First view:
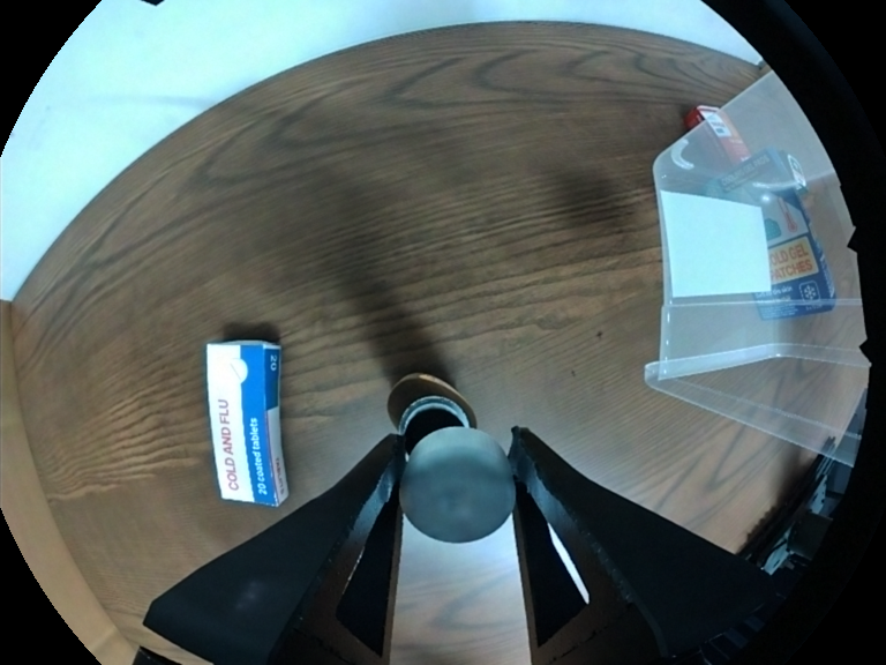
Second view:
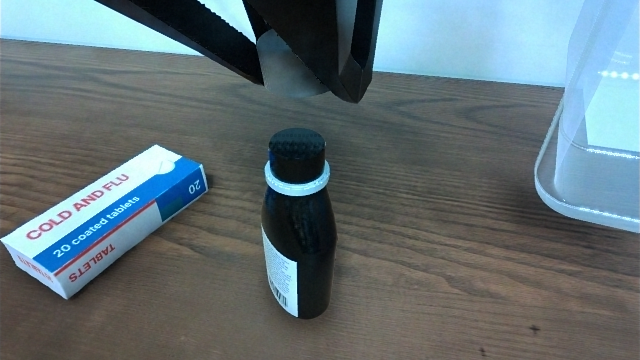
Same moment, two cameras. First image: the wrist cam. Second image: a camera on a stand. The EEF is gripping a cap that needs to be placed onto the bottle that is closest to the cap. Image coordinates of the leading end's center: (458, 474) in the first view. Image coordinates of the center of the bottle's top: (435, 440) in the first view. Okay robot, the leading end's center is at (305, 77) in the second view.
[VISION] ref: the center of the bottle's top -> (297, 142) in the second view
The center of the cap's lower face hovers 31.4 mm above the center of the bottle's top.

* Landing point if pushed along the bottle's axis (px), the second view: (305, 148)
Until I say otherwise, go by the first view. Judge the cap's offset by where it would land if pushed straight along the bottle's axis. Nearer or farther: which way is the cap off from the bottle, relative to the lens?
Farther
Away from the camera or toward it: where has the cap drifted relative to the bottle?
Away from it
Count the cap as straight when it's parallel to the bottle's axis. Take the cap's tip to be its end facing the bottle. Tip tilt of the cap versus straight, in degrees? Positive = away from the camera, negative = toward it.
-5°
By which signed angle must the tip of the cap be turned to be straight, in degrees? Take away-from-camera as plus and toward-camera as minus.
+5°
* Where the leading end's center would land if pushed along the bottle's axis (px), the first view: (449, 446)
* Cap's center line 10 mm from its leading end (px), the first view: (457, 490)
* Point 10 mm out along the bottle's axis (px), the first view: (436, 447)
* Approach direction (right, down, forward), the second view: [-0.03, 0.77, 0.64]
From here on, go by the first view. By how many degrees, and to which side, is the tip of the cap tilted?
7° to the right
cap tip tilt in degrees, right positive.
7
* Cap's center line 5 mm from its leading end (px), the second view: (303, 64)
